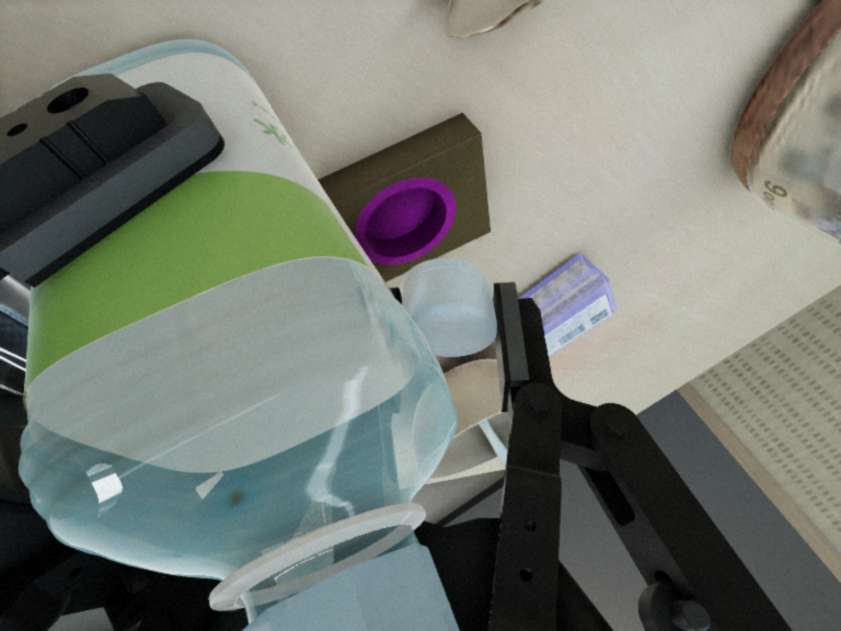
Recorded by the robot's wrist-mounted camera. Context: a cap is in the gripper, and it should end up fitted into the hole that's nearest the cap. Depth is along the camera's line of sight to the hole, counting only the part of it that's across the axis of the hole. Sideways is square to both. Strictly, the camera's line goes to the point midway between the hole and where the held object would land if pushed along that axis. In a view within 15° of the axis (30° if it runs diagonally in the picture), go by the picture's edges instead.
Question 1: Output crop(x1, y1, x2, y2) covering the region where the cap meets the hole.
crop(290, 140, 530, 380)
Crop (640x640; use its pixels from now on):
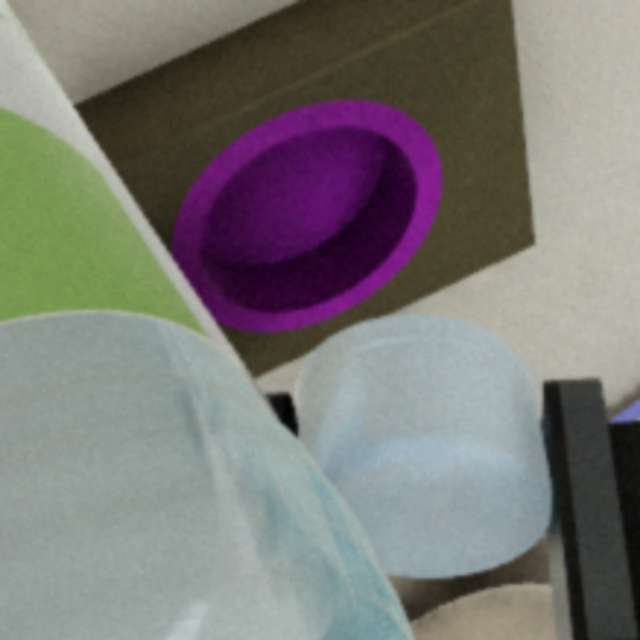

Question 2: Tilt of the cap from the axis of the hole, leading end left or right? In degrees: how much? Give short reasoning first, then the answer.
Leading end at x=414, y=395
20 mm back along its center line: x=413, y=519
If it were straight, that would be at x=481, y=509
The difference has a component of 62.9 px left
At about 8.02 px/mm, that's 62.9 / 8.02 = 7.8 mm
Its tail end leans asin(7.8 / 20) = 23° that way, so its leading end points right
=> Right, 23°

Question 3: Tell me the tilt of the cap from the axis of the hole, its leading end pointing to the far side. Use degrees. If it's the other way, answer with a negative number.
10

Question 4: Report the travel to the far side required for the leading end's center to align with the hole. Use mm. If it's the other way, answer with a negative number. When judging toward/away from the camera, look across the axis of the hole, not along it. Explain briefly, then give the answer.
Leading end at x=414, y=395, hole at x=311, y=225
Gap along the axis ≈ 37.0 mm
Pushed straight in, it lands at x=313, y=223
Its miss has a component of 1.2 px to the near side
Scale that way ≈ 4.67 px/mm
Offset = 1.2 / 4.67 = 0.3 mm
=> 0.3
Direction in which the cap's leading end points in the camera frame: [0.04, -0.81, 0.59]
